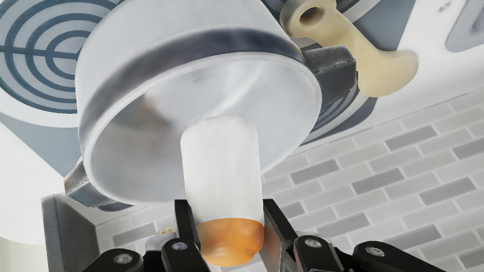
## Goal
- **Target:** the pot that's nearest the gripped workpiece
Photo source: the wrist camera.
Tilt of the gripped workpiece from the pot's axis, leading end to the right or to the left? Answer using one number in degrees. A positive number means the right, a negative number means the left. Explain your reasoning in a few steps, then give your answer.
Leading end at (218, 134)
50 mm back along its center line: (227, 239)
If it were straight, that would be at (257, 233)
The difference has a component of 29.9 px to the left
At about 2.51 px/mm, that's 29.9 / 2.51 = 11.9 mm
Its rear end leans asin(11.9 / 50) = 14° that way, so its leading end points to the right
Final answer: 14
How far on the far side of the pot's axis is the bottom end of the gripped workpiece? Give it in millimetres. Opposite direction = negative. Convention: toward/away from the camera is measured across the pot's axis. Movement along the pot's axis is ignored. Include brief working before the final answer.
Leading end at (218, 134), pot at (205, 149)
Gap along the axis ≈ 7.6 mm
Pushed straight in, it lands at (213, 121)
Its miss has a component of 23.0 px nearer to the camera
Scale that way ≈ 1.07 px/mm
Offset = 23.0 / 1.07 = 21.5 mm
Final answer: -21.5
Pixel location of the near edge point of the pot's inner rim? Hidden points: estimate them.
(175, 78)
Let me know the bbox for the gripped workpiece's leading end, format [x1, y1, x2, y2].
[181, 113, 254, 152]
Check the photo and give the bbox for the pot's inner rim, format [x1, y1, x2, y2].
[91, 61, 316, 204]
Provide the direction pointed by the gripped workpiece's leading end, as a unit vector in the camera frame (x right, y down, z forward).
[-0.03, -0.90, 0.44]
